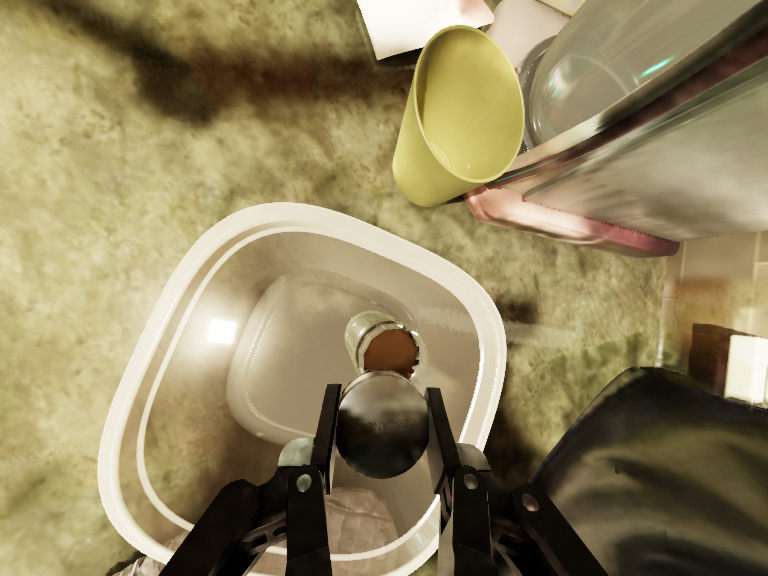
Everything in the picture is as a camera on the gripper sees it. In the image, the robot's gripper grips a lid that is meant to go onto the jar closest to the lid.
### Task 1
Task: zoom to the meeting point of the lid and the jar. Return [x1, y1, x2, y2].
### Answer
[230, 260, 490, 520]
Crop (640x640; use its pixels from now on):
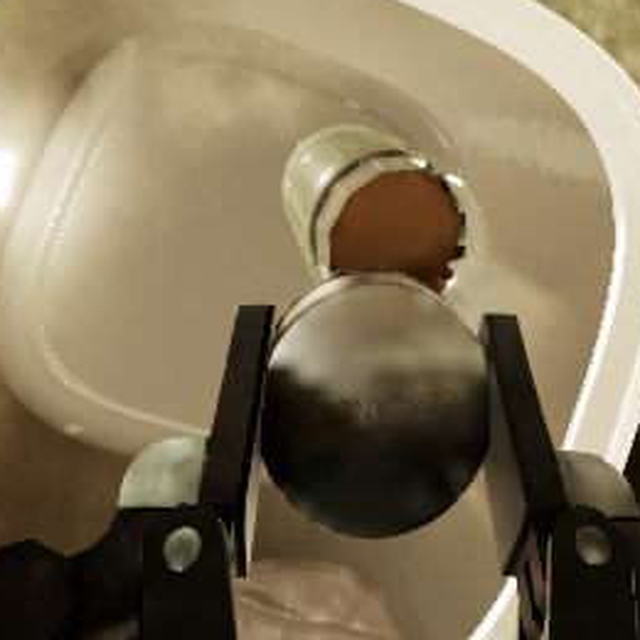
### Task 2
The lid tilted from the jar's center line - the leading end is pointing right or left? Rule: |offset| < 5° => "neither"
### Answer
right
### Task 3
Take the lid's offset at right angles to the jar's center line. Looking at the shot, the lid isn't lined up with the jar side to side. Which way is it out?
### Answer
Left
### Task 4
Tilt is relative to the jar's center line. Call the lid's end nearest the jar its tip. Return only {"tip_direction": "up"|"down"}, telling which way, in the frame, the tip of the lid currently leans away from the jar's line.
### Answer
{"tip_direction": "down"}
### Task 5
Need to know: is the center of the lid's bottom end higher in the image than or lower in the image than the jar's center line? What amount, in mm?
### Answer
24.6 mm lower
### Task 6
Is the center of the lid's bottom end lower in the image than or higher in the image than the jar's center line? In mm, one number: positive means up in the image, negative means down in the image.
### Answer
-24.6
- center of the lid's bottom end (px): (370, 383)
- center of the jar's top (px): (408, 248)
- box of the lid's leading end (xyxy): [258, 268, 480, 505]
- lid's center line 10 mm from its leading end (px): (374, 399)
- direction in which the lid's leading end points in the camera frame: [-0.08, 0.17, 0.98]
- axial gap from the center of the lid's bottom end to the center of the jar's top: 7.6 mm
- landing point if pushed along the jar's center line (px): (363, 367)
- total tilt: 13°
